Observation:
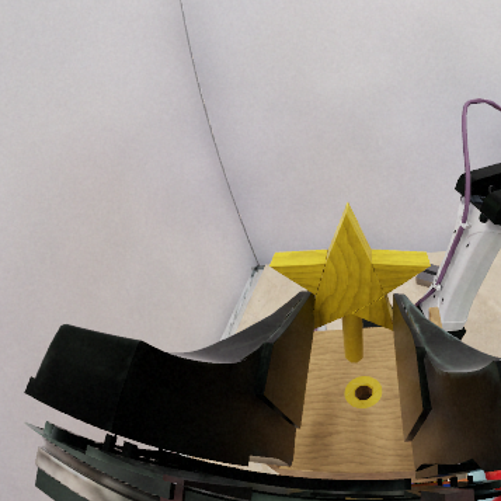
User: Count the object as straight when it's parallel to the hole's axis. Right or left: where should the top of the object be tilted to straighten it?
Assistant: left

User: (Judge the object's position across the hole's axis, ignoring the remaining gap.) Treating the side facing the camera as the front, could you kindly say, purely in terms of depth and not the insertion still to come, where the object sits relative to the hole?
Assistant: Behind it
